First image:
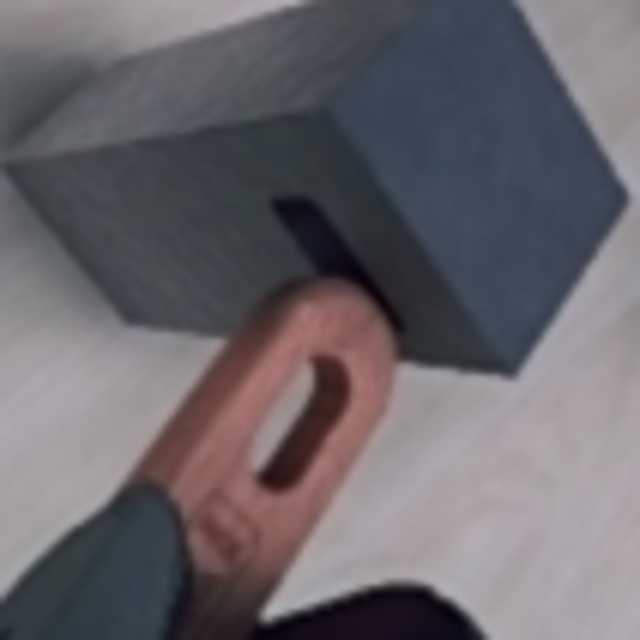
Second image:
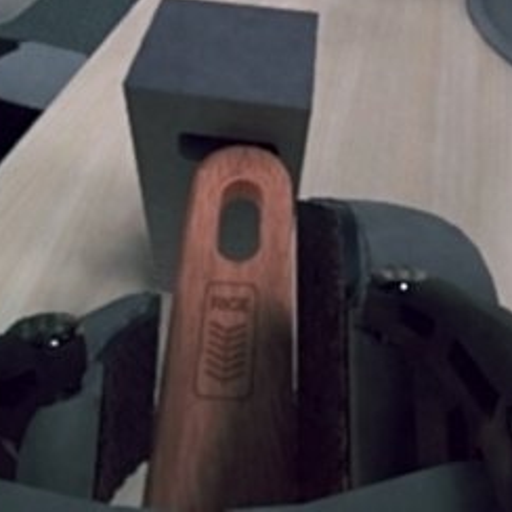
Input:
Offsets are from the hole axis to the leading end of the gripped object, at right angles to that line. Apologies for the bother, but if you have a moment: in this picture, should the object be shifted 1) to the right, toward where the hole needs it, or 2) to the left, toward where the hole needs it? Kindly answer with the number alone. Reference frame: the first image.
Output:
2
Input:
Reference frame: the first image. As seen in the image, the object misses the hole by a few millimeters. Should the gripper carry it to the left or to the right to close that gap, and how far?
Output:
To the left, 5.7 mm
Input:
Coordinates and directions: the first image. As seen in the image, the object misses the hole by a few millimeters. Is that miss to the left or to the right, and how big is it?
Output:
To the right, 5.7 mm
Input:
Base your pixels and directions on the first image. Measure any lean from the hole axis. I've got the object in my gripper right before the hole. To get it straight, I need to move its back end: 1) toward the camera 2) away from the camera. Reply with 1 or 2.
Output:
1
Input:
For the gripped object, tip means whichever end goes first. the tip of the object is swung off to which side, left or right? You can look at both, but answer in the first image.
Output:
left
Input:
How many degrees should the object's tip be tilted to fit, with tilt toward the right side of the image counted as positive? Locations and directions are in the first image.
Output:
3.7°
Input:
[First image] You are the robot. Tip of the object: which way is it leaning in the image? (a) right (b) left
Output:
b
